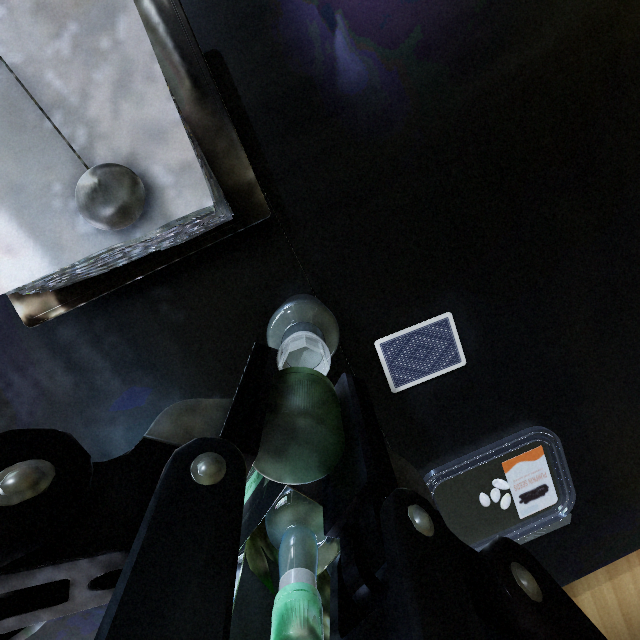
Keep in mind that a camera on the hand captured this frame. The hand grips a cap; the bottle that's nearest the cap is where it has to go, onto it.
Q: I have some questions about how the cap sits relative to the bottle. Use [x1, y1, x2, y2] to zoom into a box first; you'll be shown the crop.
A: [230, 300, 410, 480]
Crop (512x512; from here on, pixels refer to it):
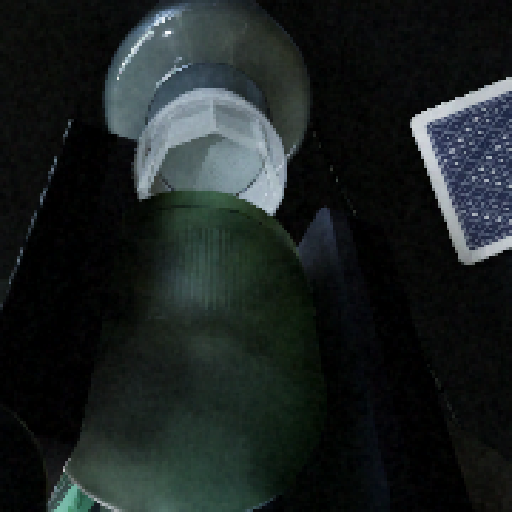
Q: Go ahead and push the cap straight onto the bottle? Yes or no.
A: No. Swing the cap's rear end 13° nearer to the camera, pivoting on its leading end. Move the cap 2.1 mm to the right and 3.3 mm nearer to the camera. Then slide it straight on.
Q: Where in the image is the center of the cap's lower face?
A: (193, 283)
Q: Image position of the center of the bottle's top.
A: (210, 193)
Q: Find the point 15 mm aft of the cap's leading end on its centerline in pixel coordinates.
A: (189, 386)
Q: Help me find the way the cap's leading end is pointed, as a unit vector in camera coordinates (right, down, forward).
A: [-0.05, -0.36, 0.93]
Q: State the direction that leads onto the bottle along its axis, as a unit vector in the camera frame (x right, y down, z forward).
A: [-0.07, -0.14, 0.99]
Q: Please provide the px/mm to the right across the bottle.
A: 7.0
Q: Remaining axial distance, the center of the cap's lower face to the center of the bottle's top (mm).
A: 21.9 mm
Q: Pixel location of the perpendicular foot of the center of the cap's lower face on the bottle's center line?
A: (212, 255)
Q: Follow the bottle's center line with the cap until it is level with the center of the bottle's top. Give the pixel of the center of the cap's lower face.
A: (195, 215)
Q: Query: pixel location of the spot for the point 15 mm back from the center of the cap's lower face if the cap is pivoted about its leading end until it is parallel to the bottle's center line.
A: (190, 355)
